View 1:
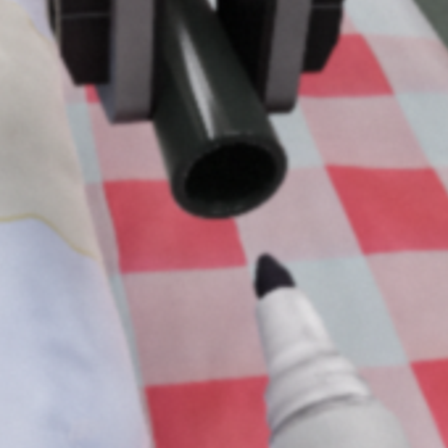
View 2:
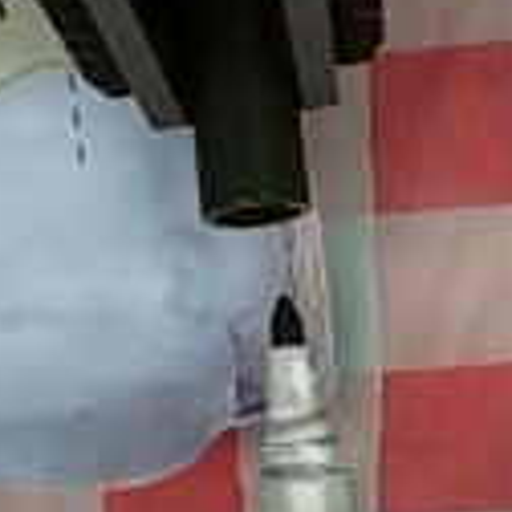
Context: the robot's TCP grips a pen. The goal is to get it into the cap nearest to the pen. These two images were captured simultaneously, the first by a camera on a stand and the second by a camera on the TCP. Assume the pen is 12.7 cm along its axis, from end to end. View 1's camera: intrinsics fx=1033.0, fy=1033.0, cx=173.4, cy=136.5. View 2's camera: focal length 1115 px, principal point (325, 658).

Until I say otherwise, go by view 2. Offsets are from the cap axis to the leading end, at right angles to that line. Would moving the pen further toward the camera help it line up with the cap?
Yes

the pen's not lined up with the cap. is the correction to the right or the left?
to the left

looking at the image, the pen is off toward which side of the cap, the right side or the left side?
the right side

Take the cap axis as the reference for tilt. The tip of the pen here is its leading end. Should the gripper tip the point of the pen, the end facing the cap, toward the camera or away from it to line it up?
Away from it
